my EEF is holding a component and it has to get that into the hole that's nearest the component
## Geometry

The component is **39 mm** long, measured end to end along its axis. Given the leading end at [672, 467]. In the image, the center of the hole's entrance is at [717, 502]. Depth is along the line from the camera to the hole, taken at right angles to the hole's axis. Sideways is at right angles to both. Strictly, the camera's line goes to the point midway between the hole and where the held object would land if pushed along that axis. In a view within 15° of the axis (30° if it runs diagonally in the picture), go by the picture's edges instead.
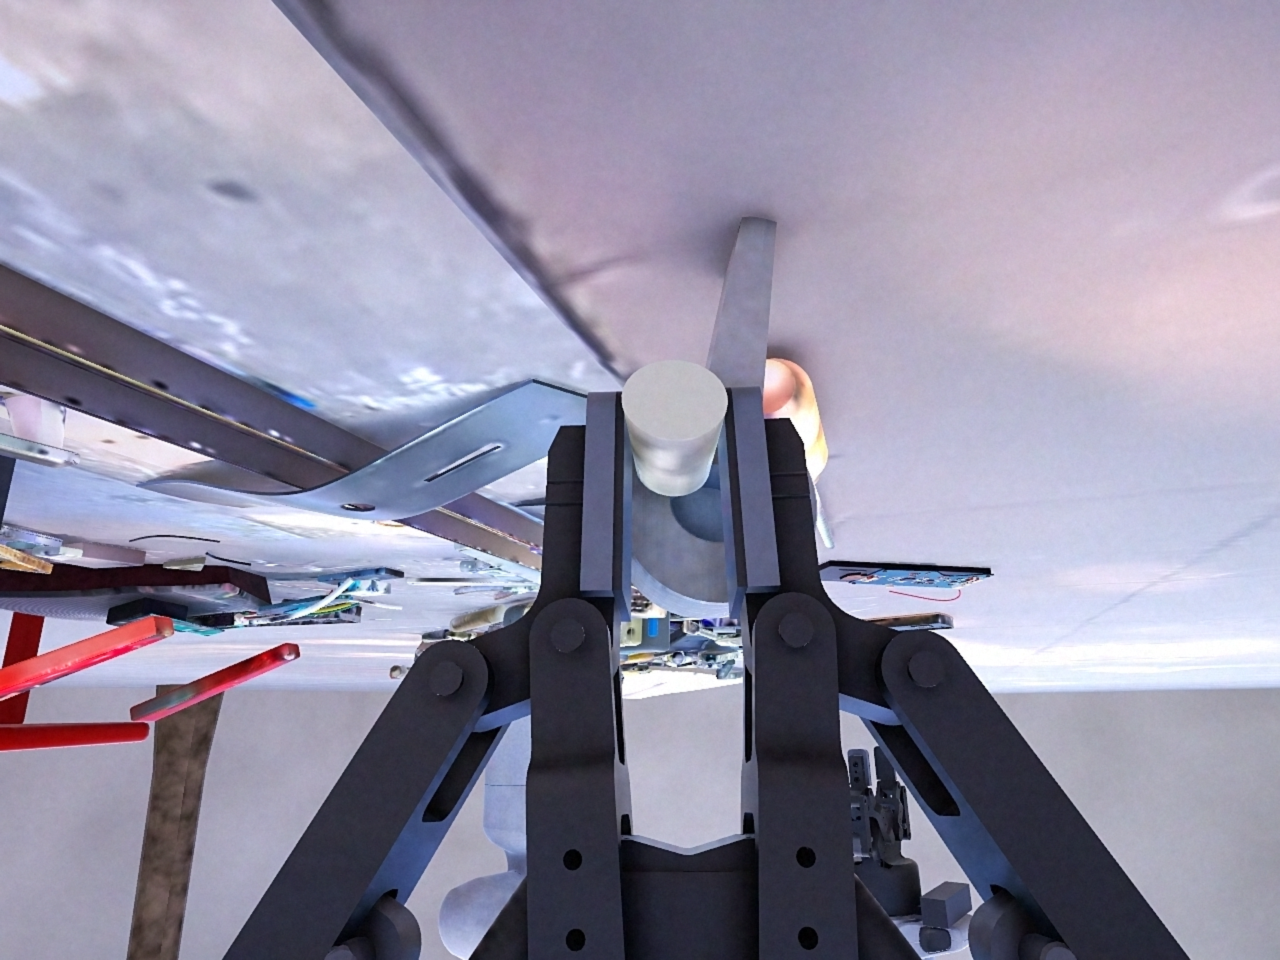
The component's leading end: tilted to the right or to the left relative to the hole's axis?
Right
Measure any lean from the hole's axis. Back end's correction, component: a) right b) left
a
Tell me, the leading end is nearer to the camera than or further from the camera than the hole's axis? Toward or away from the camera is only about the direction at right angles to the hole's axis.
Further
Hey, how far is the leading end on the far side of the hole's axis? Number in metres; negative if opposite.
0.0024
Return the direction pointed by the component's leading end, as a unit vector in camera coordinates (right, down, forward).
[0.03, 0.28, 0.96]
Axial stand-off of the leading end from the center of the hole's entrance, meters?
0.0026 m
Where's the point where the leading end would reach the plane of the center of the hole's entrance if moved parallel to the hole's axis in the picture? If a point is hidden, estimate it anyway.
[671, 471]
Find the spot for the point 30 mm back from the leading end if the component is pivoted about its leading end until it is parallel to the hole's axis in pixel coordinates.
[687, 418]
